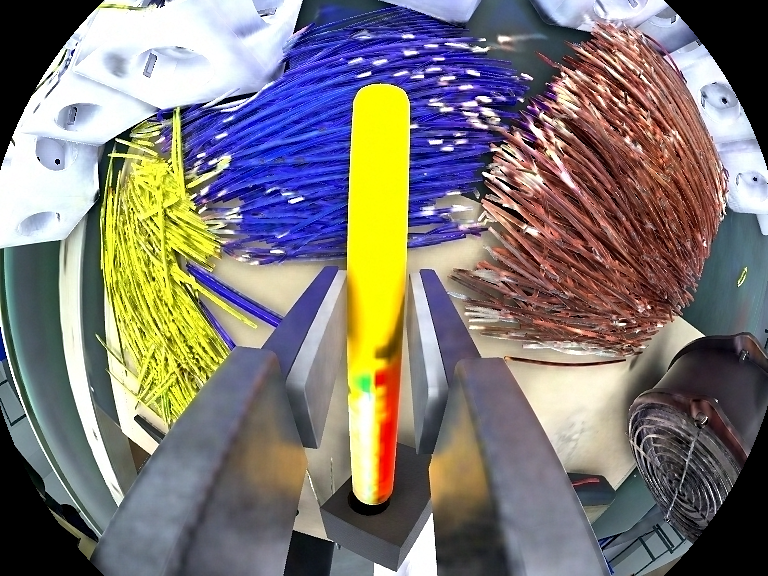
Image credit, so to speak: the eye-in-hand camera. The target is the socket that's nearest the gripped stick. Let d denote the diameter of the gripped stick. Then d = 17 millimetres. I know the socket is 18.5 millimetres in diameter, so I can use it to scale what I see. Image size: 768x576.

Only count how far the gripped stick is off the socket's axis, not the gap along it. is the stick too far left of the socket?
no
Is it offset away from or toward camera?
Away
